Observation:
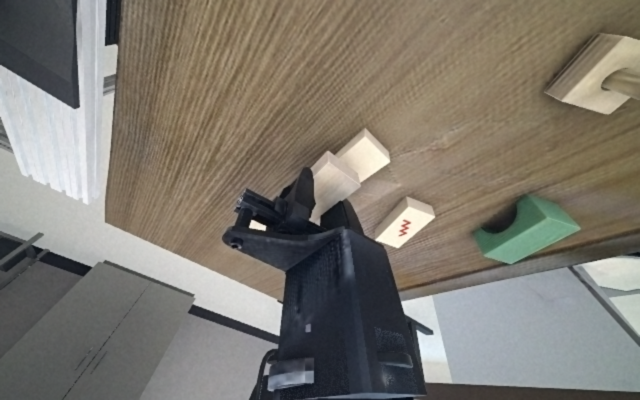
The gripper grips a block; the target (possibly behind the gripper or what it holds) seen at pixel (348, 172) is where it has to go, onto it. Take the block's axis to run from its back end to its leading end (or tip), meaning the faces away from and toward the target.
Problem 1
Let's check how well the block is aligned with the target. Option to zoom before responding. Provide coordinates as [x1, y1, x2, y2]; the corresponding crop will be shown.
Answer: [200, 60, 430, 290]
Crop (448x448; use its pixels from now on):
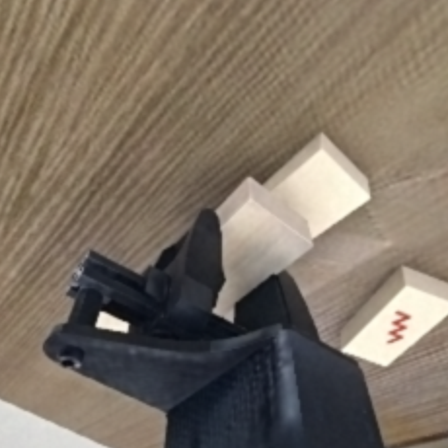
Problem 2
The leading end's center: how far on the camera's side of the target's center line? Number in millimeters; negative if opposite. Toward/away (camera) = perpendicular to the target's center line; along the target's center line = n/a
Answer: -3.3
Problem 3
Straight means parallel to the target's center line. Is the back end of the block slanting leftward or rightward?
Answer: It slants rightward.
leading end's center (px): (226, 247)
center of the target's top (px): (290, 218)
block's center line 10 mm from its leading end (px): (226, 265)
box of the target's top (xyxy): [218, 147, 373, 272]
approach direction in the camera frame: [0.15, -0.69, 0.71]
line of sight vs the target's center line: 36 degrees
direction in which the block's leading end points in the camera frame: [-0.01, -0.70, 0.71]
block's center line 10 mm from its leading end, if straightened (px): (222, 264)
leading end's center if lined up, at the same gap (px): (287, 251)
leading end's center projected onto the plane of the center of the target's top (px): (234, 216)
